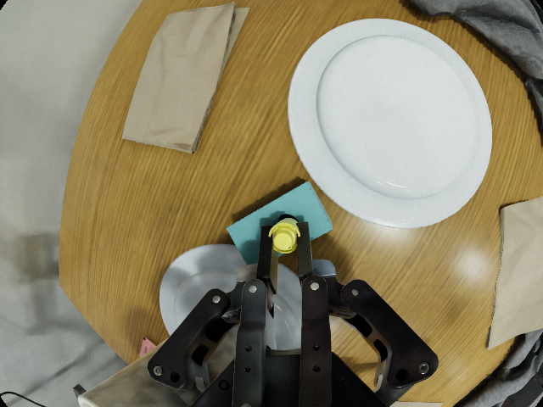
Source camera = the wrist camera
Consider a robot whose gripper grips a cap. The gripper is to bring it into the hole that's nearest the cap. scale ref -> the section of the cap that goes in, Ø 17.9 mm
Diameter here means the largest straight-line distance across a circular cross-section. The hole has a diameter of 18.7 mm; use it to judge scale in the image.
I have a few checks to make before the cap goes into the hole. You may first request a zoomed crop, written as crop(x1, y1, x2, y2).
crop(250, 180, 350, 280)
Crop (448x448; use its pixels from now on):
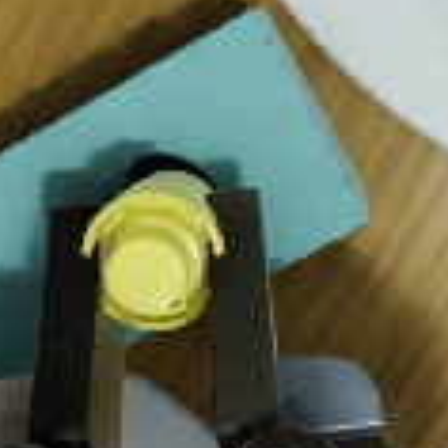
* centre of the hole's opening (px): (161, 215)
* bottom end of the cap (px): (172, 221)
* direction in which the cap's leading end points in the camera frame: [0.20, -0.14, 0.97]
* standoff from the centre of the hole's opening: 2.8 mm
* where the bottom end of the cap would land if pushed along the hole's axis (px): (176, 217)
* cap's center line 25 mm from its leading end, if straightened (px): (140, 262)
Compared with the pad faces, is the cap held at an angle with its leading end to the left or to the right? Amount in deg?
right, 4°
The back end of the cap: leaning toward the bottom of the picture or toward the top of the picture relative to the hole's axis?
down
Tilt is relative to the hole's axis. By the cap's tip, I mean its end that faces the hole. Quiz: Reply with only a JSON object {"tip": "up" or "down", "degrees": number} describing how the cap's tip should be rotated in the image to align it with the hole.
{"tip": "down", "degrees": 2}
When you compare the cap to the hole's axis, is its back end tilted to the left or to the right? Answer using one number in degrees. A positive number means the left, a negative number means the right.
-2
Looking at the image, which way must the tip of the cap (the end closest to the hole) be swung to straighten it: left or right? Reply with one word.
right
